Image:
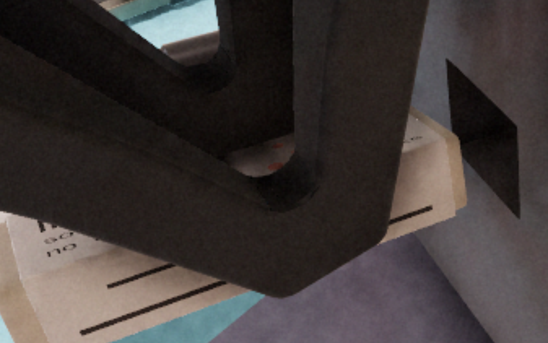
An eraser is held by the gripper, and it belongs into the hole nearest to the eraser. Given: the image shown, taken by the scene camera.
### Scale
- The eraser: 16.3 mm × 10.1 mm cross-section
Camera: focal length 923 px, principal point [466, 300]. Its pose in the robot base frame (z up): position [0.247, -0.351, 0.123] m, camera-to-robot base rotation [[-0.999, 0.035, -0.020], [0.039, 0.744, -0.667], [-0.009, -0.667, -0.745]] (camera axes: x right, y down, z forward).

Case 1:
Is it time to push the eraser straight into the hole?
Not yet. Tilt the eraser's rear end 3° to the far side, pivoting on its leading end. Turn it 8° clockwise, as seen from its rear end. Then push it straight in.
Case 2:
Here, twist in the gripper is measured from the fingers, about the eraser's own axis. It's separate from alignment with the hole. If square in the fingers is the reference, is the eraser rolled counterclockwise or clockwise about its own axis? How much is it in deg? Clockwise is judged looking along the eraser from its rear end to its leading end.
17° counterclockwise
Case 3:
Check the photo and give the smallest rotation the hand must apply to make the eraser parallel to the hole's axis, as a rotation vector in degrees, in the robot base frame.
[-1, 1, -3]
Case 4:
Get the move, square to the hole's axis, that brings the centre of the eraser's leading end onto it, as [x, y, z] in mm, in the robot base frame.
[-0.1, 0.3, 0.1]
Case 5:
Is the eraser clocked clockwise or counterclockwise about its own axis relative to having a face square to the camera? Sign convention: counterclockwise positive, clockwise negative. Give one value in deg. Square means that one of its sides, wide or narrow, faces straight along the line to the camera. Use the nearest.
-26
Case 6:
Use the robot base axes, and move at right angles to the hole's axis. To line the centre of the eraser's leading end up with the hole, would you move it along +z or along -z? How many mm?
0.1 mm +z
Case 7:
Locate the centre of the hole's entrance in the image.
[482, 137]
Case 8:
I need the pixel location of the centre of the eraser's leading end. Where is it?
[435, 150]
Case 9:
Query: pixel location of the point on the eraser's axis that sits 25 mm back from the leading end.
[240, 216]
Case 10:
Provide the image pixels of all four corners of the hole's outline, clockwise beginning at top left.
[445, 56], [517, 126], [520, 221], [452, 146]
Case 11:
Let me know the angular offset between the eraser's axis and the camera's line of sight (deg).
69
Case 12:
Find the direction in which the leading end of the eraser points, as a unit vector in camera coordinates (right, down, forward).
[0.87, -0.35, 0.34]
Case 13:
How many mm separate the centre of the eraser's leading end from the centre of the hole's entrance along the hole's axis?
6.1 mm
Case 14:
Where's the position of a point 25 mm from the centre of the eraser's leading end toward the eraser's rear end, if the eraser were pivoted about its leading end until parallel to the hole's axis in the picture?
[237, 211]
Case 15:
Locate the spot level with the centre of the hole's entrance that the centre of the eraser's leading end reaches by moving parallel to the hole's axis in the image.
[480, 136]
